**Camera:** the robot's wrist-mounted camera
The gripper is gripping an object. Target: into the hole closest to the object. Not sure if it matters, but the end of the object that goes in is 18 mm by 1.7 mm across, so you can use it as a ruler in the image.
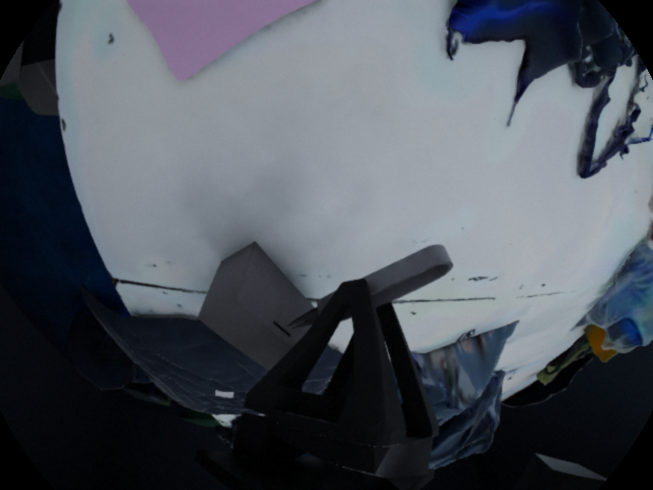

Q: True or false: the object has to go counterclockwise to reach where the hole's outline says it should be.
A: False.
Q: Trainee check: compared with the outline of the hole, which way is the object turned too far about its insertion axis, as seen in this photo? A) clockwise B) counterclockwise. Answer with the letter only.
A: B
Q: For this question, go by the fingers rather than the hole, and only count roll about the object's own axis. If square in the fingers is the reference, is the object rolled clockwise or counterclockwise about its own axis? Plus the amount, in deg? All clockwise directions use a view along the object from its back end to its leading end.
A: 7 deg counterclockwise
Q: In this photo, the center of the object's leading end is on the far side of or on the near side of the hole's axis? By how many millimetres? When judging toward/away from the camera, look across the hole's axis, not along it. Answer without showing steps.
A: 0.2 mm to the near side
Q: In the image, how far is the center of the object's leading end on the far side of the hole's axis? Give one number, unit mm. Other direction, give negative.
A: -0.2
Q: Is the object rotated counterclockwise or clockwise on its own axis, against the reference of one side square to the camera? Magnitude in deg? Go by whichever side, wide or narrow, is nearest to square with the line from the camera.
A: 29 deg clockwise
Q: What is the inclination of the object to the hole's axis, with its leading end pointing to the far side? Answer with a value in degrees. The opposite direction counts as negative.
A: 9
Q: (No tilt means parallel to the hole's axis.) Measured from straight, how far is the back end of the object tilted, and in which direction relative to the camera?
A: 9°, toward the camera
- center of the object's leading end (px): (288, 327)
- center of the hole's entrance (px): (282, 329)
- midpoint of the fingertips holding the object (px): (367, 292)
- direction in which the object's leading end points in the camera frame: [-0.81, 0.45, 0.38]
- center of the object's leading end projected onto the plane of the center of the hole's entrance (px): (282, 330)
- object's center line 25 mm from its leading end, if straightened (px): (321, 315)
